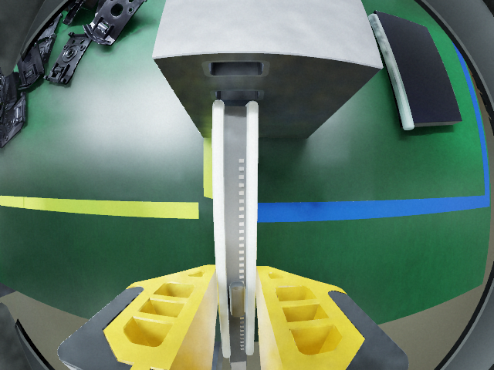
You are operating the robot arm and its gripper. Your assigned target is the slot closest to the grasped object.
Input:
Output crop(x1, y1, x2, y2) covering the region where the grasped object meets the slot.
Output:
crop(120, 40, 360, 280)
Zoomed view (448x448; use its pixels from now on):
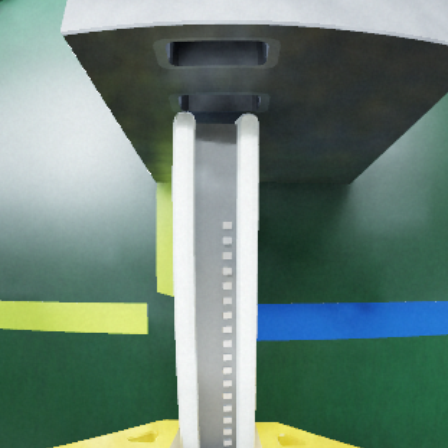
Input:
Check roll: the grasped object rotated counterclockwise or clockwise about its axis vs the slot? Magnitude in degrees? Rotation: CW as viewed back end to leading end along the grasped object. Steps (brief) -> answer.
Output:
Across its leading end, its midline runs from (173, 113) to (255, 116)
Matched to the slot, that would run from (174, 115) to (256, 114)
So it's rolled about 9° clockwise
=> clockwise, 9°
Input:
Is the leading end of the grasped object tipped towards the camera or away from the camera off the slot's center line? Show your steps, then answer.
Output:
If it were straight, the grasped object would be seen about 66° from end-on
It's seen about 79° from end-on
Its back end leans 79 - 66 = 13° away from the camera, so its leading end points towards the camera
=> towards
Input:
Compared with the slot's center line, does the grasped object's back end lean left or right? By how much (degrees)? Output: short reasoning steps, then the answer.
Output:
Leading end at (215, 114)
50 mm back along its center line: (215, 373)
If it were straight, that would be at (214, 391)
The difference has a component of 1.2 px right
At about 5.35 px/mm, that's 1.2 / 5.35 = 0.2 mm
Its back end leans asin(0.2 / 50) = 0° that way
=> 0°
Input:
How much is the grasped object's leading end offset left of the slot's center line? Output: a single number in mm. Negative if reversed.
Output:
0.8
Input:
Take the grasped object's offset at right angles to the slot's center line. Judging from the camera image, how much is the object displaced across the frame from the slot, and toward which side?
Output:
0.8 mm toward the left
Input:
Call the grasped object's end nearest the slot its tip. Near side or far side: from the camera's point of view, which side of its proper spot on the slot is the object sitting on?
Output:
Near side
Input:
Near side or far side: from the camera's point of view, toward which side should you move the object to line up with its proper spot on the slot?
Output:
Far side
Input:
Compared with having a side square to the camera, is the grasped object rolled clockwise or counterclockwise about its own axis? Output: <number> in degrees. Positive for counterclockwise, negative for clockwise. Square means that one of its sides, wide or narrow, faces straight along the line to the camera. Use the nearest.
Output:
-7
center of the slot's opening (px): (219, 103)
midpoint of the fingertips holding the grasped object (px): (217, 438)
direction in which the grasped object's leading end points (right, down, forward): [0.00, -0.99, -0.17]
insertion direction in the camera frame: [0.00, -1.00, 0.06]
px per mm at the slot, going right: 5.0
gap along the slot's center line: 4.8 mm
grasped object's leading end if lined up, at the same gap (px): (219, 124)
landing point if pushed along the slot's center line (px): (215, 92)
